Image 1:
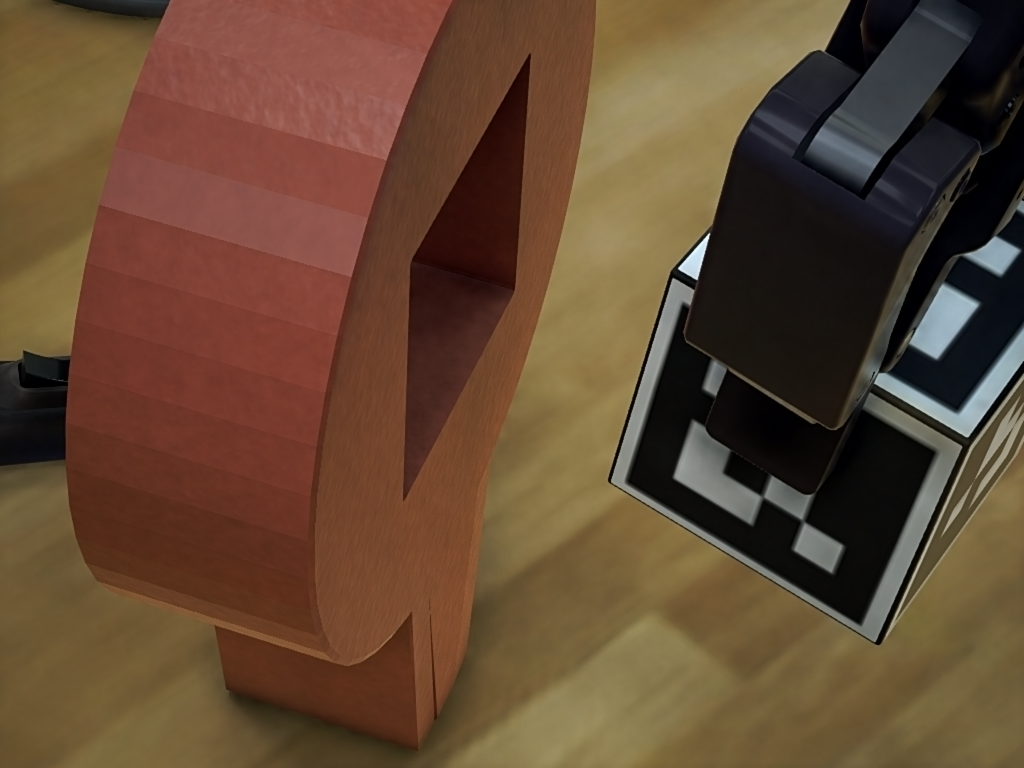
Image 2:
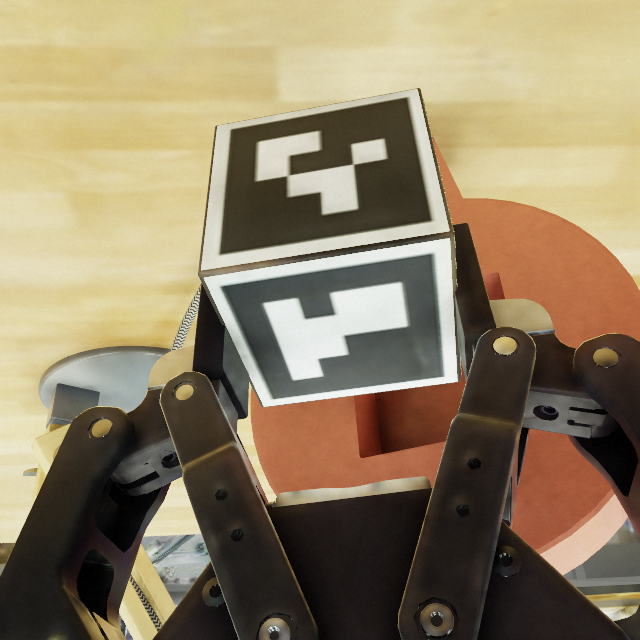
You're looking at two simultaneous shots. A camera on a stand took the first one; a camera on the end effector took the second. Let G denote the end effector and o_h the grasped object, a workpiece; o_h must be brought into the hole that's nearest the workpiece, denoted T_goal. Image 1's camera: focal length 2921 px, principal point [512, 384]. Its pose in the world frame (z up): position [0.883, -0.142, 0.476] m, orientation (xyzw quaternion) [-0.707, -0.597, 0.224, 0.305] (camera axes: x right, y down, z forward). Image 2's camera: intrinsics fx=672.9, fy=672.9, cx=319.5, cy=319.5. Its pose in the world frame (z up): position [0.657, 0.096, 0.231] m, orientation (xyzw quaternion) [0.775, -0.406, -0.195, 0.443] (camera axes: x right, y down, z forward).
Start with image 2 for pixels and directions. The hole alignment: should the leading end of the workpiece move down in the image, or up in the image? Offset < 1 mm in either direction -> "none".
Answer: up
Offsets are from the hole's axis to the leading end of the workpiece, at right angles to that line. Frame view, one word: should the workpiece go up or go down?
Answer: up
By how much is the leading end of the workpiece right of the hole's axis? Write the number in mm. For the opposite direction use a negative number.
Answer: -13.3
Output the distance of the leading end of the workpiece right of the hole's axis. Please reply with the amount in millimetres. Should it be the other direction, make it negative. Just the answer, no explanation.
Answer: -13.3
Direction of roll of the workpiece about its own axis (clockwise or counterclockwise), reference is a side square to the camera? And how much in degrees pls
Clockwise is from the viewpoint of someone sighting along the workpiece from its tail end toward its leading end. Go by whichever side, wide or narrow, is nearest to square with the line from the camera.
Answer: 6.6° clockwise
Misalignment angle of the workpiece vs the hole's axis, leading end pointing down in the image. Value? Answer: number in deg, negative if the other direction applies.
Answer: 8.5
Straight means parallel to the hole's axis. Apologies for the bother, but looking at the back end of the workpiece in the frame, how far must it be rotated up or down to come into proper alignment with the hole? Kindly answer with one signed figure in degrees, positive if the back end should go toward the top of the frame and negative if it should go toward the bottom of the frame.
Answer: -8.5°
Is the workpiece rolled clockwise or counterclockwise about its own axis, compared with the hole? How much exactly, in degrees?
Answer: 0.7° counterclockwise
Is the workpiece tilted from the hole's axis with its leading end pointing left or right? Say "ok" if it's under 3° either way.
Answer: left
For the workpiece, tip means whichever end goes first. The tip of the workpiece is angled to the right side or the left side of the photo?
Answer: It is angled to the left side.
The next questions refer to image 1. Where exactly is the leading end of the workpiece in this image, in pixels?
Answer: [716, 287]
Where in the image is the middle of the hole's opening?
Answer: [466, 277]
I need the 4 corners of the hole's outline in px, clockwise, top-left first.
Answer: [531, 50], [515, 291], [402, 503], [410, 261]
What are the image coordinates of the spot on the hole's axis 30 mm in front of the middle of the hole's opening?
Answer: [628, 323]
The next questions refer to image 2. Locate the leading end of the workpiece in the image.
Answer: [353, 318]
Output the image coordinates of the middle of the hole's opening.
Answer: [431, 362]
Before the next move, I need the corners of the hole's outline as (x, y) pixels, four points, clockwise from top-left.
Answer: [346, 313], [498, 271], [535, 423], [359, 458]
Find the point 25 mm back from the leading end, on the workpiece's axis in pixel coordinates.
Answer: [339, 261]
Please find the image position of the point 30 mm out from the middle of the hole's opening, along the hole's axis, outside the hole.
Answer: [406, 322]
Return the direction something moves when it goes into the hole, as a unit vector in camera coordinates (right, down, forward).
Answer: [0.39, 0.47, 0.79]
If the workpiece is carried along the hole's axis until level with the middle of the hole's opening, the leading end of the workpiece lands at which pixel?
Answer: [394, 374]
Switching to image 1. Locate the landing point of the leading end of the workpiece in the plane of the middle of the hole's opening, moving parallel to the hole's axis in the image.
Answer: [493, 224]
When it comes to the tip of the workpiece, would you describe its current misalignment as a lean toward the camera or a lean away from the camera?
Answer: Away
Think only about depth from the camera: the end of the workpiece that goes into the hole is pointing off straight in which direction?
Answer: Away from the camera
